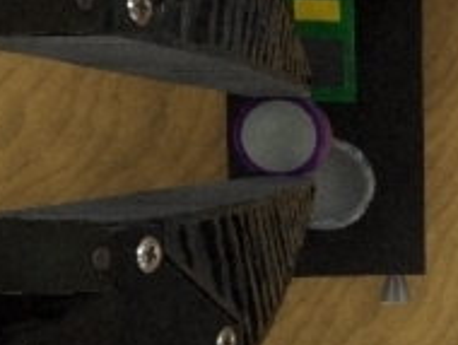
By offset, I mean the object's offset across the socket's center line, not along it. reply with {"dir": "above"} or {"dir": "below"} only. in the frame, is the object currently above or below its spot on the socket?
{"dir": "above"}
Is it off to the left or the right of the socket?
left
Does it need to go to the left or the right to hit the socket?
right
